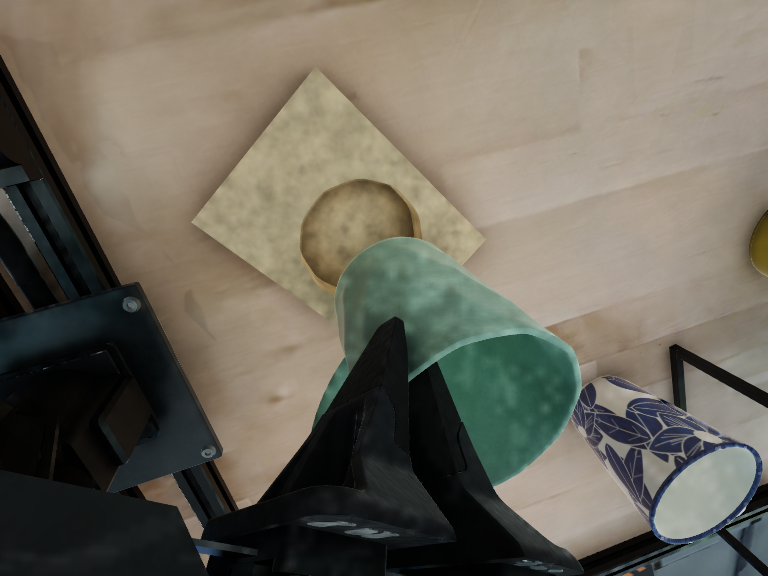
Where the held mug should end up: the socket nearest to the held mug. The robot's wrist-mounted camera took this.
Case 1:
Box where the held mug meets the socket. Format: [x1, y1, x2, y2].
[200, 100, 600, 500]
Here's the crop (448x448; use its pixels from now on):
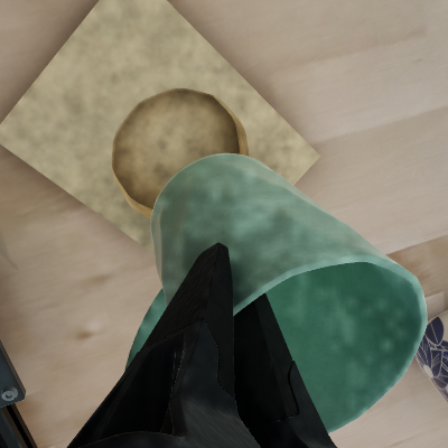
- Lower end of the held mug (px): (217, 215)
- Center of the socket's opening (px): (182, 160)
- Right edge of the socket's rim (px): (249, 156)
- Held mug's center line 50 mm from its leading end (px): (254, 273)
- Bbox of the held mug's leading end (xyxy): [151, 152, 279, 270]
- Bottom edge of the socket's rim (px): (183, 225)
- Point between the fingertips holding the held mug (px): (222, 256)
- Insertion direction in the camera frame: [-0.22, -0.34, 0.91]
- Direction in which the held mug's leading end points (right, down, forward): [-0.29, -0.48, 0.83]
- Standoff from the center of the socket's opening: 19.8 mm
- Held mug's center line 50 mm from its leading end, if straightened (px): (246, 258)
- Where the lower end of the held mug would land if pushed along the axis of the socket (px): (208, 202)
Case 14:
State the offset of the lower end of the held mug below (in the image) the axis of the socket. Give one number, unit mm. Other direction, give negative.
+24.6
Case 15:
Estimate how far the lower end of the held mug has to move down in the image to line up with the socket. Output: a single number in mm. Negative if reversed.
-24.6
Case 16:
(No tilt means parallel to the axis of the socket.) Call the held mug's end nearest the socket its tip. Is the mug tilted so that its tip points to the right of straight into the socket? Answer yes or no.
no
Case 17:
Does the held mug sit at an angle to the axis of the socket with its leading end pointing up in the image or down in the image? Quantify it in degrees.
Up, 9 degrees
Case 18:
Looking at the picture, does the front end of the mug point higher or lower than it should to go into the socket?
higher
